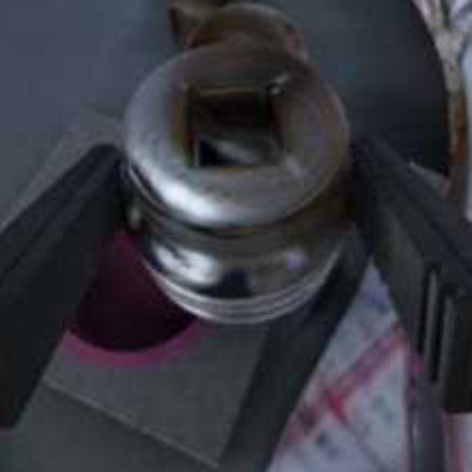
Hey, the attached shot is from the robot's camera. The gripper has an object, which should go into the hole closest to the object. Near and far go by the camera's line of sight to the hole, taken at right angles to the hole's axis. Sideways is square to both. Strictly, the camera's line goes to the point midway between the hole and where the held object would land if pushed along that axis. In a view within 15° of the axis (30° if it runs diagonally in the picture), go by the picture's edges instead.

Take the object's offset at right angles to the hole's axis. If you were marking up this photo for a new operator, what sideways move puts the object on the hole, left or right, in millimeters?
Left, 25.9 mm
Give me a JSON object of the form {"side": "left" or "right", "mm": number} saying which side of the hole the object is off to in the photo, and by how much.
{"side": "right", "mm": 25.9}
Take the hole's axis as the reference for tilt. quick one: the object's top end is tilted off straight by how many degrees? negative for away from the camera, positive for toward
-4°
